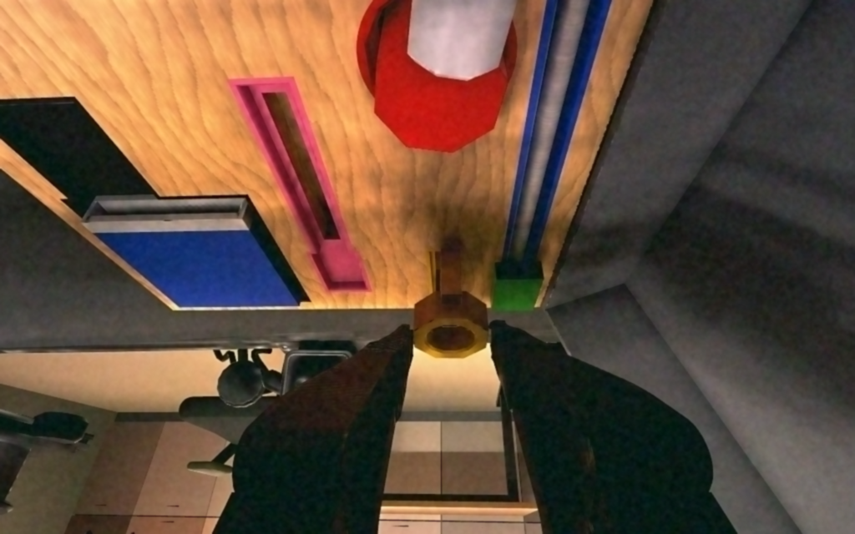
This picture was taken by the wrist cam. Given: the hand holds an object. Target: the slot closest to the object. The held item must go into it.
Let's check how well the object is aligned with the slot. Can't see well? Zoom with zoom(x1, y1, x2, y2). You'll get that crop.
zoom(350, 190, 560, 400)
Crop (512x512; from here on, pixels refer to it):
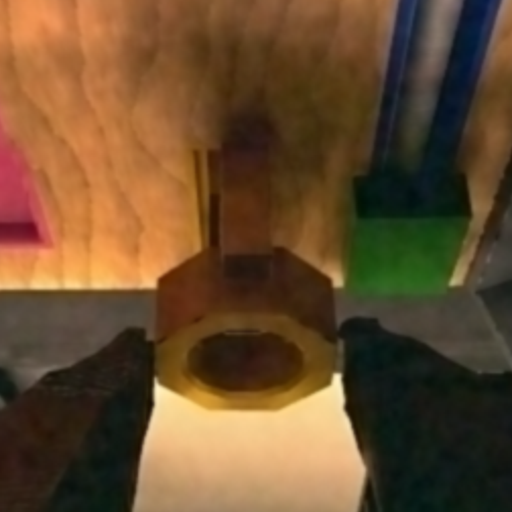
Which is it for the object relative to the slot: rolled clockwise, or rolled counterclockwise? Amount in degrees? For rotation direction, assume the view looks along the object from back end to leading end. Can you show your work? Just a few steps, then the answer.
Across its leading end, its midline runs from (220, 218) to (263, 218)
Matched to the slot, that would run from (220, 219) to (263, 218)
So it's rolled about 2° clockwise
Answer: clockwise, 2°
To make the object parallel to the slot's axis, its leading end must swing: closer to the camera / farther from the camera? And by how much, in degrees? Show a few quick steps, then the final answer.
If it were straight, the object would be seen about 58° from end-on
It's seen about 50° from end-on
Its back end leans 58 - 50 = 8° closer to the camera, so its leading end points farther from the camera
Answer: closer, 8°
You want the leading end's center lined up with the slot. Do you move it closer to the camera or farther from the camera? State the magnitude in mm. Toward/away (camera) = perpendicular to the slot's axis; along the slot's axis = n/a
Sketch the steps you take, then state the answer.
Leading end at (241, 218), slot at (229, 217)
Gap along the axis ≈ 4.0 mm
Pushed straight in, it lands at (241, 197)
Its miss has a component of 19.1 px closer to the camera
Scale that way ≈ 3.19 px/mm
Offset = 19.1 / 3.19 = 6.0 mm
Answer: farther, 6.0 mm
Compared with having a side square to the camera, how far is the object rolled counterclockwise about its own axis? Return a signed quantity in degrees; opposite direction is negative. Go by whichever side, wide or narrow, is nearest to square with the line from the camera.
-2
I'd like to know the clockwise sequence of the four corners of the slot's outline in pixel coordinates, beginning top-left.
(196, 151), (258, 150), (256, 271), (205, 272)
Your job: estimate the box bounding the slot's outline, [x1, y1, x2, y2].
[196, 150, 258, 272]
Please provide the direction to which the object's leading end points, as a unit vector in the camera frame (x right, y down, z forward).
[0.02, -0.74, 0.67]
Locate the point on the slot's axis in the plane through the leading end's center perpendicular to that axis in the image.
(229, 237)
